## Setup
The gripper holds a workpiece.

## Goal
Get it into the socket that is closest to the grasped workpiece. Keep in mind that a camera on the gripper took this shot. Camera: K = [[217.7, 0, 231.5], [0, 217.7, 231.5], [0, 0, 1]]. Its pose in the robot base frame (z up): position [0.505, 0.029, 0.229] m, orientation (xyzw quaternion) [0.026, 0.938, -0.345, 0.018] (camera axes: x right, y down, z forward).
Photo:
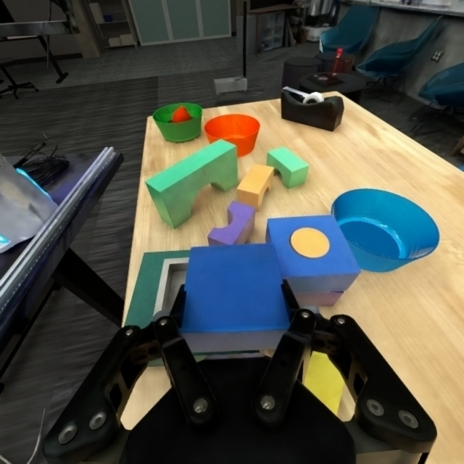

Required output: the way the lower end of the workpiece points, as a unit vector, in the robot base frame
[0.01, 0.12, -0.99]

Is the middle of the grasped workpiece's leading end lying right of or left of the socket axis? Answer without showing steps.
Right

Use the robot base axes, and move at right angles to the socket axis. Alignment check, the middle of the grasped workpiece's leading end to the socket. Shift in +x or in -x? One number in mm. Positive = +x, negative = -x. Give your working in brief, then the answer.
Move right ≈ -28.8 mm, along [-0.97, -0.24, 0.00]
Move away from the camera ≈ 31.6 mm, along [0.24, -0.97, 0.00]
x: -28.8 × -0.97 + 31.6 × 0.24 = 35.5 mm
=> 35.5

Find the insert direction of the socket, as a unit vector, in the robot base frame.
[0.00, 0.00, -1.00]

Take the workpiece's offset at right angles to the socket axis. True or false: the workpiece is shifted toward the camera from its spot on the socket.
True

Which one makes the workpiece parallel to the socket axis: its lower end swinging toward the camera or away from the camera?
Away

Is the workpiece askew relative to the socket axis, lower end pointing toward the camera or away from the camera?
Toward

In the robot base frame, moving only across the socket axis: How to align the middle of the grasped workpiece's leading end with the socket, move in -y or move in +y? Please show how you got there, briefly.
Move right ≈ -28.8 mm, along [-0.97, -0.24, 0.00]
Move away from the camera ≈ 31.6 mm, along [0.24, -0.97, 0.00]
y: -28.8 × -0.24 + 31.6 × -0.97 = -23.7 mm
=> -y

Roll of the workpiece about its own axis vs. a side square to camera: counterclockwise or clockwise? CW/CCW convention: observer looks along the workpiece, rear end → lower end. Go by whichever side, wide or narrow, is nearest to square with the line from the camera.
Clockwise

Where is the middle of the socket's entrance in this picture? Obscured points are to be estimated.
(201, 294)

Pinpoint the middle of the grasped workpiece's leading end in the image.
(235, 304)

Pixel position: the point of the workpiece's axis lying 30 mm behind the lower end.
(233, 285)

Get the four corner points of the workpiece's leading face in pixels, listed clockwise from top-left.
(197, 271), (270, 268), (286, 349), (187, 353)

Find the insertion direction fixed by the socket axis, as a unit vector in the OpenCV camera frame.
[0.05, 0.65, 0.76]

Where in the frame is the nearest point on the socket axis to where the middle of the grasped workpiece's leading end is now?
(196, 282)

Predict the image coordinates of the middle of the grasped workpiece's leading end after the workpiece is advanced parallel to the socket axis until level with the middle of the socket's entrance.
(236, 315)
